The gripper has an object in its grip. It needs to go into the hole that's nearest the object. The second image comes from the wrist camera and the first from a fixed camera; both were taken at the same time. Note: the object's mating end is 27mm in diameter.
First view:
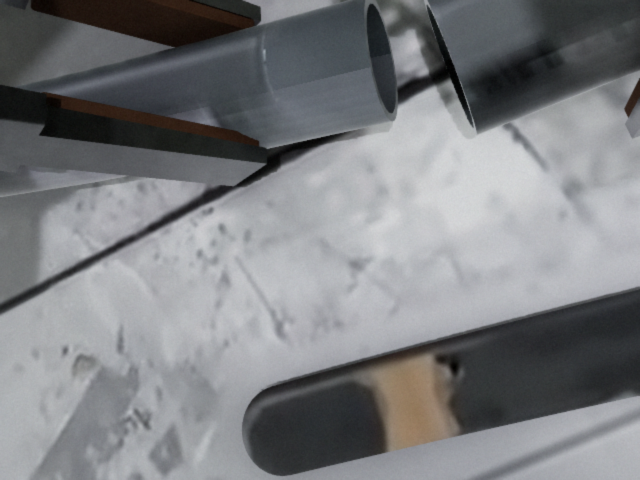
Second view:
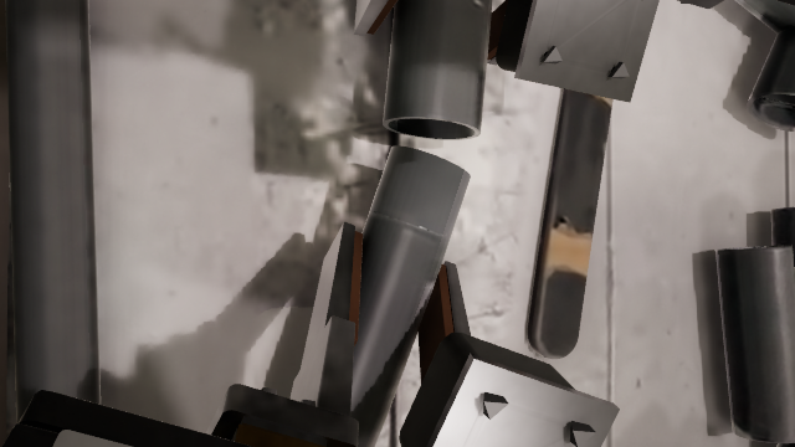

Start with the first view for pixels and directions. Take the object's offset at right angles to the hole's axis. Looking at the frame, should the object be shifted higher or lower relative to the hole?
Lower
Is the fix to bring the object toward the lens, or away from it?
Away from the lens, 8.0 mm.
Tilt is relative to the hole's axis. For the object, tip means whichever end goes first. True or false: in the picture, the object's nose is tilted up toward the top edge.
False
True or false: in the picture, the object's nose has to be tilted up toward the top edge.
True
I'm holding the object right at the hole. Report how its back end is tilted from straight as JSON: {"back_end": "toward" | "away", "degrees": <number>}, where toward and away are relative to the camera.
{"back_end": "away", "degrees": 9.1}
